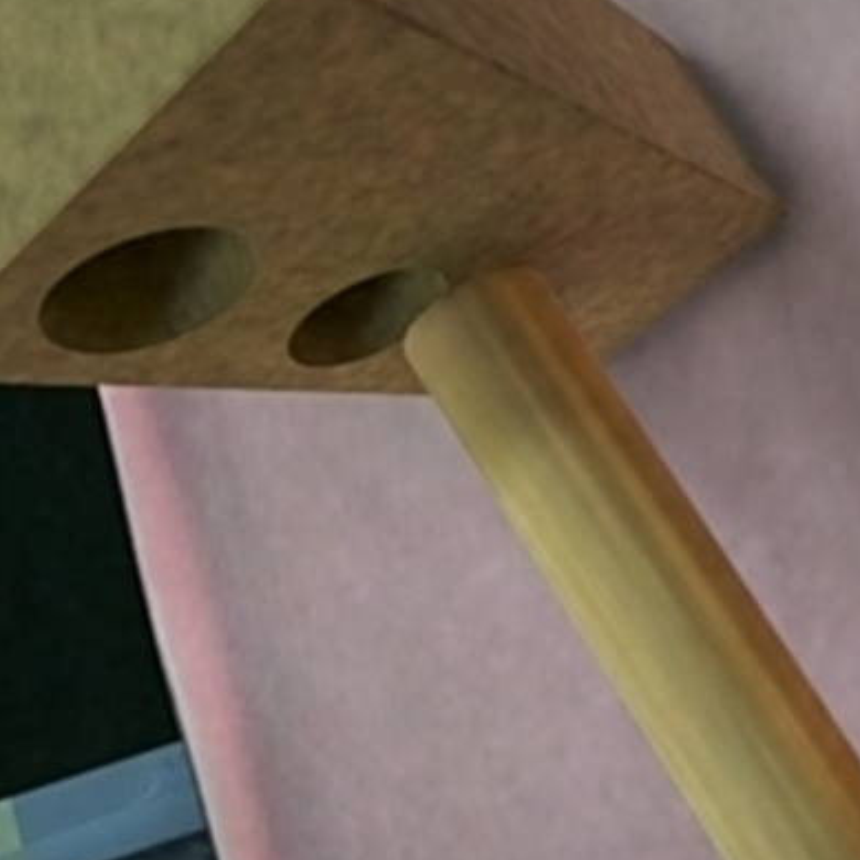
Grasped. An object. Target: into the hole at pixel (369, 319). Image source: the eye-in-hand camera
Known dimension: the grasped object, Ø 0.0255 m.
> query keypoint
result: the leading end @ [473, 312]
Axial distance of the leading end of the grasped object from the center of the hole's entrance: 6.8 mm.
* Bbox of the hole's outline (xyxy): [288, 268, 446, 367]
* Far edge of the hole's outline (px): [390, 346]
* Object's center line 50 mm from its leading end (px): [637, 565]
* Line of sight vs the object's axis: 67°
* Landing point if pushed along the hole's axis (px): [452, 279]
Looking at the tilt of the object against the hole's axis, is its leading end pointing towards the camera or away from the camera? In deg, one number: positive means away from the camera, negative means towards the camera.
0
